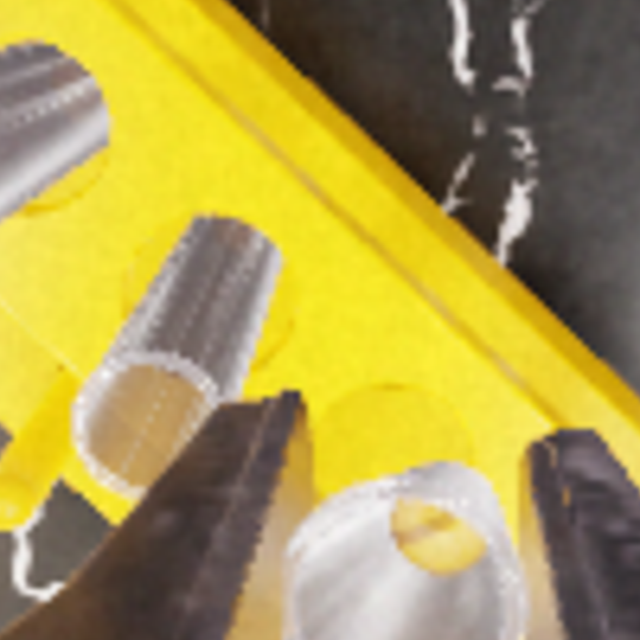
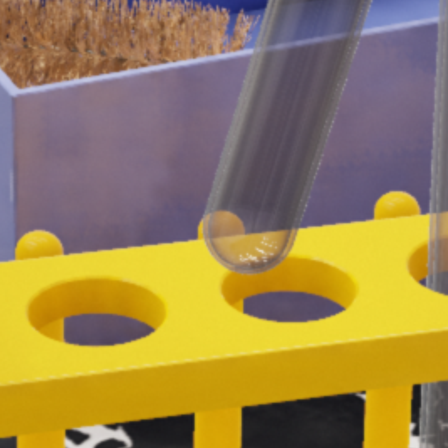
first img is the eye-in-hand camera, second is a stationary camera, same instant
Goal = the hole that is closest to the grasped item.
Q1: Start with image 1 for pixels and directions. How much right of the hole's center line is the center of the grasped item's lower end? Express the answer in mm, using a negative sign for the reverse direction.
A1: 7.0
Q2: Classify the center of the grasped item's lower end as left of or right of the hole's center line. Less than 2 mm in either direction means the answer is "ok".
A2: right
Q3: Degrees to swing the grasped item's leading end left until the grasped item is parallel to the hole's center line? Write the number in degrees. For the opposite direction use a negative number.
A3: 2
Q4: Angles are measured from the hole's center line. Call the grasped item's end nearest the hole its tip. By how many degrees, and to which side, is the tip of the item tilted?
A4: 2° to the right
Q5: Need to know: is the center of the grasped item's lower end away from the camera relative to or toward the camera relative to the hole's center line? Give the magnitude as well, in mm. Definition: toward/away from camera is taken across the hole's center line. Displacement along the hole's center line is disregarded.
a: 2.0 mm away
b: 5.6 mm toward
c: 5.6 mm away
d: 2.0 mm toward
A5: c
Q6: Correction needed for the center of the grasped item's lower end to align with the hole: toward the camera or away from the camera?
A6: toward
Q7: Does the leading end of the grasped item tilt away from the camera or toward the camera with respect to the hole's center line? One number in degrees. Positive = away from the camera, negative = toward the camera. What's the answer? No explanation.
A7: 14
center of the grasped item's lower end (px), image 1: [443, 519]
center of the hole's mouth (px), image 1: [389, 465]
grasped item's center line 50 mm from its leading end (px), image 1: [435, 535]
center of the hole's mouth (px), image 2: [289, 287]
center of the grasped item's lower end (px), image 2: [238, 264]
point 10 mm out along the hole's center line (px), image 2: [290, 233]
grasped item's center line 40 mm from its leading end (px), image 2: [301, 59]
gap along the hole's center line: 5.9 mm
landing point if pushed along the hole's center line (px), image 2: [237, 296]
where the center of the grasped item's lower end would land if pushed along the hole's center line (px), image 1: [443, 507]
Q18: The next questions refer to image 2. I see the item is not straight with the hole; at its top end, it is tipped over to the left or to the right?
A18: It is tipped to the right.
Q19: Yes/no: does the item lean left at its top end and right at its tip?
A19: no
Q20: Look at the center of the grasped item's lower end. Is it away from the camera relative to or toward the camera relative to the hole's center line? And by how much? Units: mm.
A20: toward, 3.3 mm
